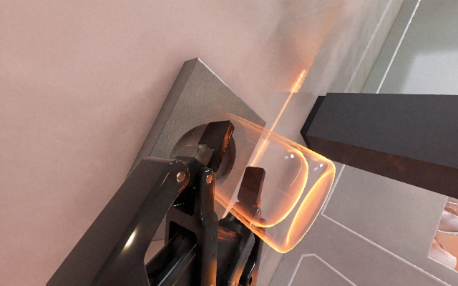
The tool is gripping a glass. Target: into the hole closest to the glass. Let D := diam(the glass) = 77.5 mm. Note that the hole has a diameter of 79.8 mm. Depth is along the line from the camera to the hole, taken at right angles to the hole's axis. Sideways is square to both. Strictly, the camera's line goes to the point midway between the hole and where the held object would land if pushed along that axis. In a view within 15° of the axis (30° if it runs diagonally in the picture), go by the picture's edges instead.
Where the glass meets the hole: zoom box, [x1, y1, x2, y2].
[140, 10, 400, 270]
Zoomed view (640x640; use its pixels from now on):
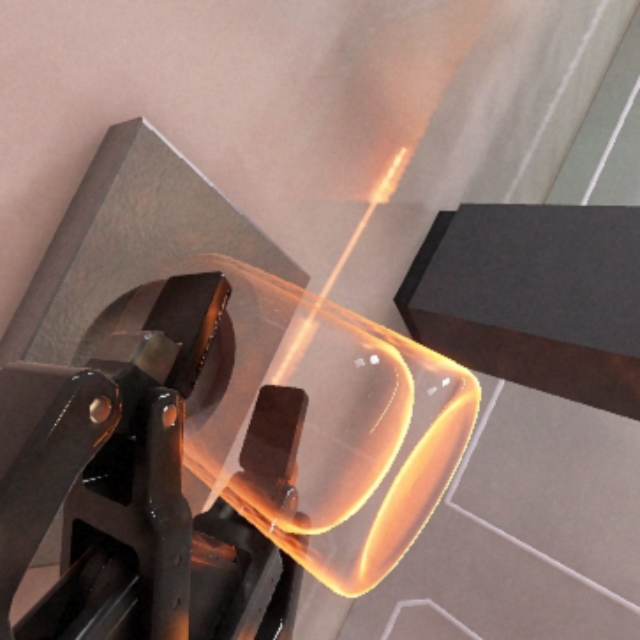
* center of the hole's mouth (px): [164, 373]
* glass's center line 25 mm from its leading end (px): [235, 369]
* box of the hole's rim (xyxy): [66, 279, 235, 461]
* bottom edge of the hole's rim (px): [113, 460]
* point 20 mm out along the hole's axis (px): [193, 393]
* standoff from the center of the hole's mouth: 3.3 mm
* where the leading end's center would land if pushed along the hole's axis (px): [192, 341]
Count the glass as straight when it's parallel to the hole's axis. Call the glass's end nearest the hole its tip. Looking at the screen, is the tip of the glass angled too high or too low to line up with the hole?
Too high
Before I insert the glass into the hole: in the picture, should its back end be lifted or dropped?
Lifted
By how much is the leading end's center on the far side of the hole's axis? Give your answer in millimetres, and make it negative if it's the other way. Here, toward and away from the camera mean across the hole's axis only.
4.0
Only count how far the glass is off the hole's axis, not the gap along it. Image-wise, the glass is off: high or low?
High
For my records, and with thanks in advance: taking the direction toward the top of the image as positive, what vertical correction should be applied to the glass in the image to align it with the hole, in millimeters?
-17.4 mm
